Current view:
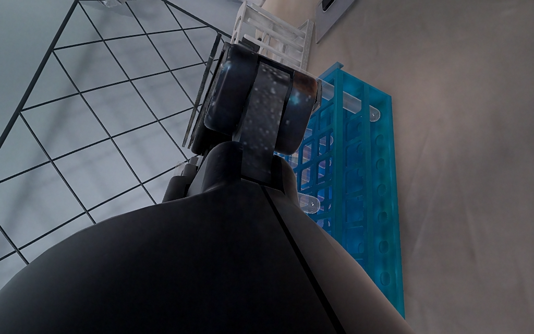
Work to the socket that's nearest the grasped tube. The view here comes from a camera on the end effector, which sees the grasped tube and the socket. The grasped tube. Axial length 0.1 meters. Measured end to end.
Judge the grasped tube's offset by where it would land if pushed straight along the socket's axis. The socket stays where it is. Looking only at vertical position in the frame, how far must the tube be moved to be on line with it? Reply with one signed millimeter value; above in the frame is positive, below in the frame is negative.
+5.3 mm
